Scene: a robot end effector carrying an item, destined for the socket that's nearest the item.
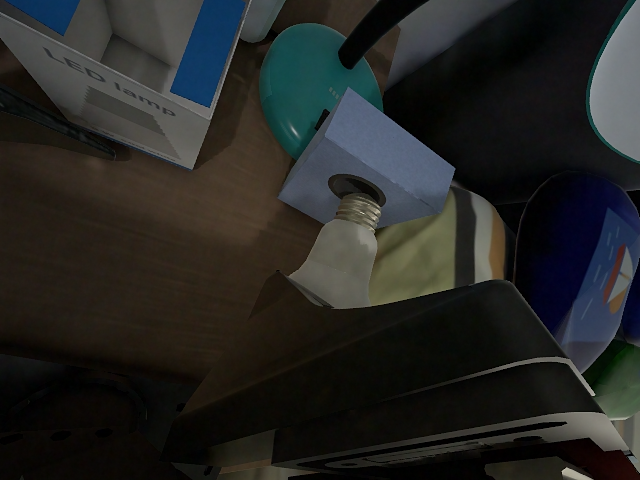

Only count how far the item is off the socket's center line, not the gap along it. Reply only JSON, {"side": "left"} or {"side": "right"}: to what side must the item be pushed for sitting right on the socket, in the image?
{"side": "left"}
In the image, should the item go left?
Yes
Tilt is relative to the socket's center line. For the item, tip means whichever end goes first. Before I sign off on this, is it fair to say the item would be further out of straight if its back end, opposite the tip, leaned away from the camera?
Yes
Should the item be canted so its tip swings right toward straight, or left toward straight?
Right
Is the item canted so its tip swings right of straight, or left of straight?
Left
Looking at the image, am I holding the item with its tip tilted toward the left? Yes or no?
Yes
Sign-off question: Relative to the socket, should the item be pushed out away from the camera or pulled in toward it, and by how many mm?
Out away from the camera, 2.4 mm
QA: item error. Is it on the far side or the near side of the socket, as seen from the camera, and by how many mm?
Near side, 2.4 mm
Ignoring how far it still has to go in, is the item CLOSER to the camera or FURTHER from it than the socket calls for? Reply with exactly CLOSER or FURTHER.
CLOSER
